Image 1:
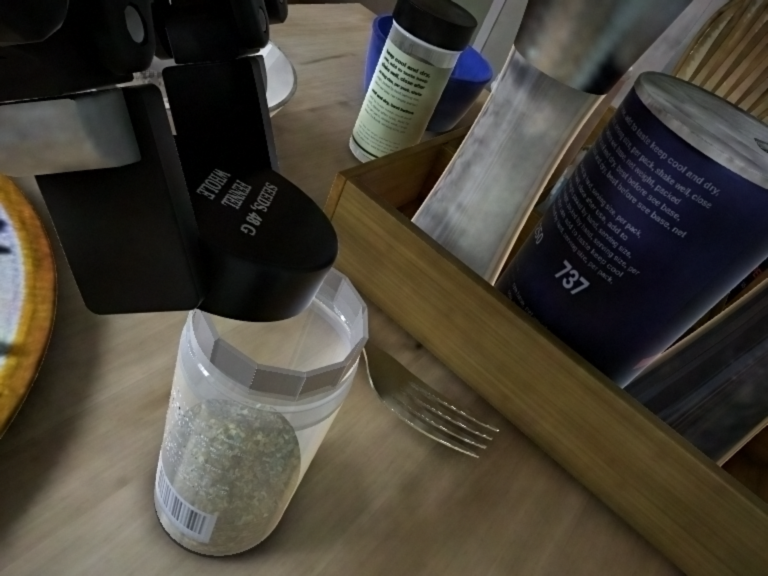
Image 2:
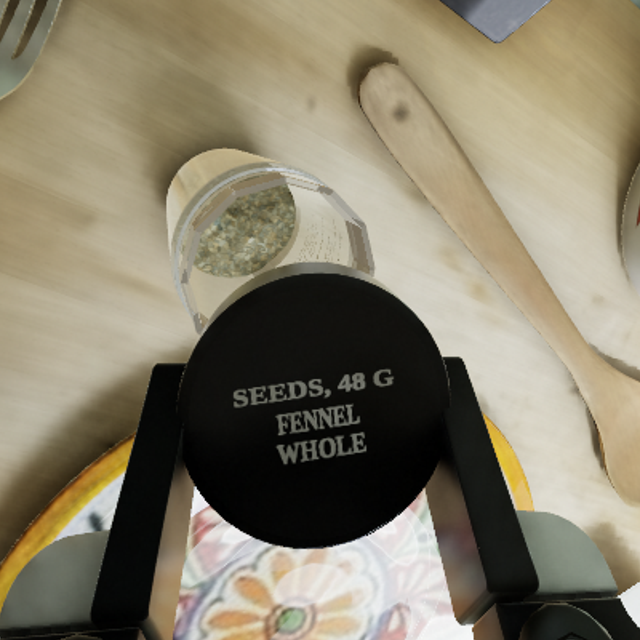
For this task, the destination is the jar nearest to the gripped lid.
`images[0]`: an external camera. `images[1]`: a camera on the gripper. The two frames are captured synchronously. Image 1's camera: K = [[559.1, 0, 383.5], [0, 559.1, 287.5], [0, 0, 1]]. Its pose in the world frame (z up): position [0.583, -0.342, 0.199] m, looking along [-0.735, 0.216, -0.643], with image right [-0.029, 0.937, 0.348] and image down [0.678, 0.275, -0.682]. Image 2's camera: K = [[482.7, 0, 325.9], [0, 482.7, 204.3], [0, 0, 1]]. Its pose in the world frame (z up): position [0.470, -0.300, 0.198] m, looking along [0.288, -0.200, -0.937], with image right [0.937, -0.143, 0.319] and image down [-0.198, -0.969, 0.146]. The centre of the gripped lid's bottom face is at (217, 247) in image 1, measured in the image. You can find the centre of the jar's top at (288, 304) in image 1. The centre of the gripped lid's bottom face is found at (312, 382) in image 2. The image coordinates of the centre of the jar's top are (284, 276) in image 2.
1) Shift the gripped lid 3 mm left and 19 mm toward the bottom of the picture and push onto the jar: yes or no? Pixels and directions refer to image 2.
No. That move goes the wrong way. Tilt the gripped lid's tail end 13.0 deg right and 8.4 deg toward the bottom of the picture, pivoting on its leading end. Move the gripped lid 3 mm left and 19 mm toward the top of the picture. Then slide it straight on.
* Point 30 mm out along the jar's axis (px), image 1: (323, 207)
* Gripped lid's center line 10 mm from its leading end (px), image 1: (235, 210)
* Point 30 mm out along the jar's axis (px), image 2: (331, 332)
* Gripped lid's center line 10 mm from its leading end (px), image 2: (315, 404)
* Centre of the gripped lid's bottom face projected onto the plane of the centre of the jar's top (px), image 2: (297, 357)
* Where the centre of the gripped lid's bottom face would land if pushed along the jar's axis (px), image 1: (209, 282)

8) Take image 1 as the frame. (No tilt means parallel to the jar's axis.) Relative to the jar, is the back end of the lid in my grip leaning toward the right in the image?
Yes

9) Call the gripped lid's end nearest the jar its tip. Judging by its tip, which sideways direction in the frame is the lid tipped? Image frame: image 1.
Left
